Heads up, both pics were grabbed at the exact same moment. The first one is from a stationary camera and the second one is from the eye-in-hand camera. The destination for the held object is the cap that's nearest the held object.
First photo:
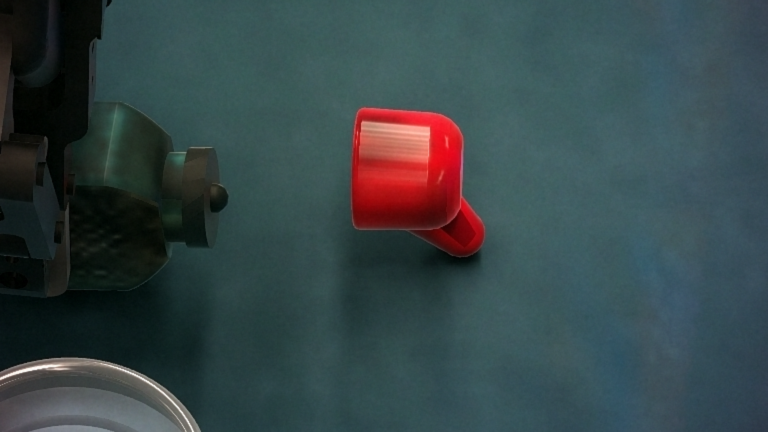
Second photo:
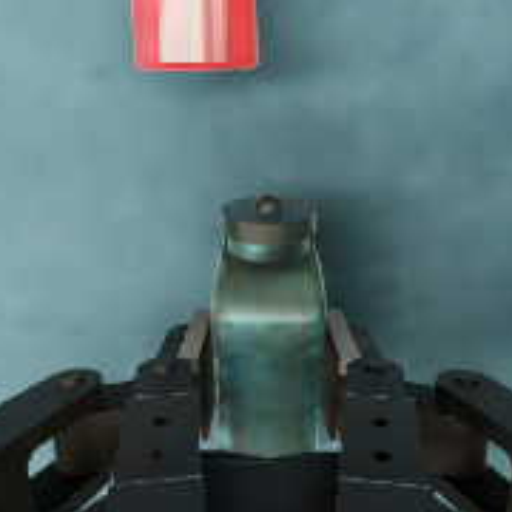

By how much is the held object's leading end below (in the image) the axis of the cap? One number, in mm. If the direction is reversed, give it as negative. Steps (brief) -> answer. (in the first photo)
Leading end at (228, 198), cap at (355, 168)
Gap along the axis ≈ 27.7 mm
Pushed straight in, it lands at (349, 203)
Its miss has a component of 34.9 px toward the bottom of the picture
Scale that way ≈ 4.32 px/mm
Offset = 34.9 / 4.32 = 8.1 mm
So: 8.1
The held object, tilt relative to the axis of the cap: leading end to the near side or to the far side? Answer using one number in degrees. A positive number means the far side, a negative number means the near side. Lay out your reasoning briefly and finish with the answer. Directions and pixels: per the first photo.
Leading end at (228, 198)
30 mm back along its center line: (100, 196)
If it were straight, that would be at (99, 193)
The difference has a component of 0.9 px to the far side
At about 0.66 px/mm, that's 0.9 / 0.66 = 1.4 mm
Its rear end leans asin(1.4 / 30) = 3° that way, so its leading end points to the near side
So: -3
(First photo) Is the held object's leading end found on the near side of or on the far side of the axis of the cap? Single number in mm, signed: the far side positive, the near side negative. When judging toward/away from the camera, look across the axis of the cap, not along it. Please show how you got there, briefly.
The first photo: leading end at (228, 198), cap at (355, 168)
The second photo: leading end at (268, 193), cap at (198, 69)
Let g be the gap along the axis, d the offset away from the first photo's camera, and s the offset downward in the first photo
s ≈ 8.1 mm
In the first photo it looks 28.8 mm out along the axis: 1.0 g - 0.07 d = 28.8
In the second photo it looks 15.5 mm across the axis (right is positive): -0.53 d + 0.85 s = 15.5
Solving: g = 27.7 mm, d = -16.3 mm
So: -16.3
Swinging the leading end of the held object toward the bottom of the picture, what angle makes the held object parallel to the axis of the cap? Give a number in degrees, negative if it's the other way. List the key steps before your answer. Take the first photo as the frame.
Leading end at (228, 198)
30 mm back along its center line: (100, 196)
If it were straight, that would be at (99, 193)
The difference has a component of 3.1 px toward the bottom of the picture
At about 4.34 px/mm, that's 3.1 / 4.34 = 0.7 mm
Its rear end leans asin(0.7 / 30) = 1° that way, so its leading end points toward the top of the picture
So: 1
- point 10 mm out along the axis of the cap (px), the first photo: (313, 167)
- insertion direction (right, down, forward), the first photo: [1.00, 0.04, -0.06]
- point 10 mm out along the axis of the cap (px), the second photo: (200, 114)
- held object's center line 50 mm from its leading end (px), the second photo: (268, 364)
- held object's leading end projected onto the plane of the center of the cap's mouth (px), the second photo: (268, 68)
